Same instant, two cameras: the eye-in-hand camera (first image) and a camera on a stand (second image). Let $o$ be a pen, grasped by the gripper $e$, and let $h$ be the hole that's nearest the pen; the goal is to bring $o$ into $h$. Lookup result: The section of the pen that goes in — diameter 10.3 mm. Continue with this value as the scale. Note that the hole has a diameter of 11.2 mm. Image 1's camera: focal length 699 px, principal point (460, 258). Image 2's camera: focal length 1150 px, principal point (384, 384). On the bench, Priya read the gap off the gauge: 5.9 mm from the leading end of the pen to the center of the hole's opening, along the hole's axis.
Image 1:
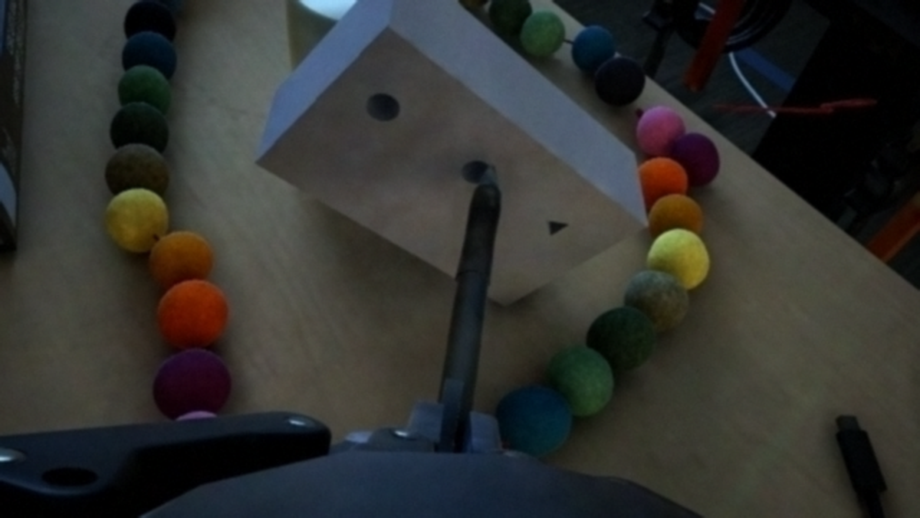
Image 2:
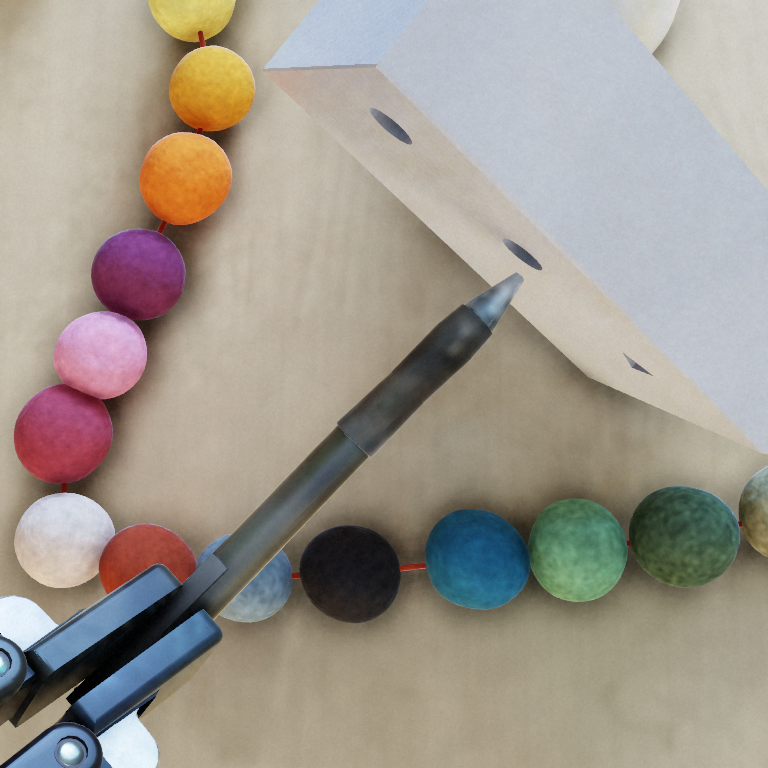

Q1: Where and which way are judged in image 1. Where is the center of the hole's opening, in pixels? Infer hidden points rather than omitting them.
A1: (476, 172)
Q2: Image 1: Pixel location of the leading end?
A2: (491, 166)
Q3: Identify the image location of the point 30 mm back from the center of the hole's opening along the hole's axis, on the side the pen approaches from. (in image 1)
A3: (475, 236)
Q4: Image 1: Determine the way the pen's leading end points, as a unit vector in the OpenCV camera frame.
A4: [0.13, -0.77, 0.63]
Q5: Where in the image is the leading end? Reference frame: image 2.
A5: (520, 275)
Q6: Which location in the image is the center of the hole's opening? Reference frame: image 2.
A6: (522, 254)
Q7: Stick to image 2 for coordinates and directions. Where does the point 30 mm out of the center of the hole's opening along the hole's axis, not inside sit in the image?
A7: (438, 360)
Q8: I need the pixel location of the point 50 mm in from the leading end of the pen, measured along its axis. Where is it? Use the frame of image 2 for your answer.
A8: (355, 442)
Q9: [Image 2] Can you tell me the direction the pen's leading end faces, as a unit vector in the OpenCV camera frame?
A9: [0.70, -0.71, 0.03]
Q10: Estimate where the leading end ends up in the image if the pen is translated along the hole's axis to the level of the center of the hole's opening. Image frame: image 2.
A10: (537, 254)
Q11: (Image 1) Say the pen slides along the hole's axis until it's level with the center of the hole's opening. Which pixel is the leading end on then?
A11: (491, 154)
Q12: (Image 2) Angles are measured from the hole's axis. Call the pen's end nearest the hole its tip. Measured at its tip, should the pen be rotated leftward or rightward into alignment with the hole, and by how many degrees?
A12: Leftward, 6°
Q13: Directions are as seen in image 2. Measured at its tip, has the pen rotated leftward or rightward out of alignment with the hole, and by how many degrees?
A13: Rightward, 6°
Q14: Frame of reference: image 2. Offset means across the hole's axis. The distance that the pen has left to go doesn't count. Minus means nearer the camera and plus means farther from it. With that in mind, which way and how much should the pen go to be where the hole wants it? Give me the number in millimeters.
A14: +9.7 mm
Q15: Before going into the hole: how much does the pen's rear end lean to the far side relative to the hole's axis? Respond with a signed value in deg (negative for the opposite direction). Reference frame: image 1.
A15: -1
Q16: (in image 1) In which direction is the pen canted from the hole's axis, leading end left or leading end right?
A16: Right
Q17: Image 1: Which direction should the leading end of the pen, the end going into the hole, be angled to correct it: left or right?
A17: left
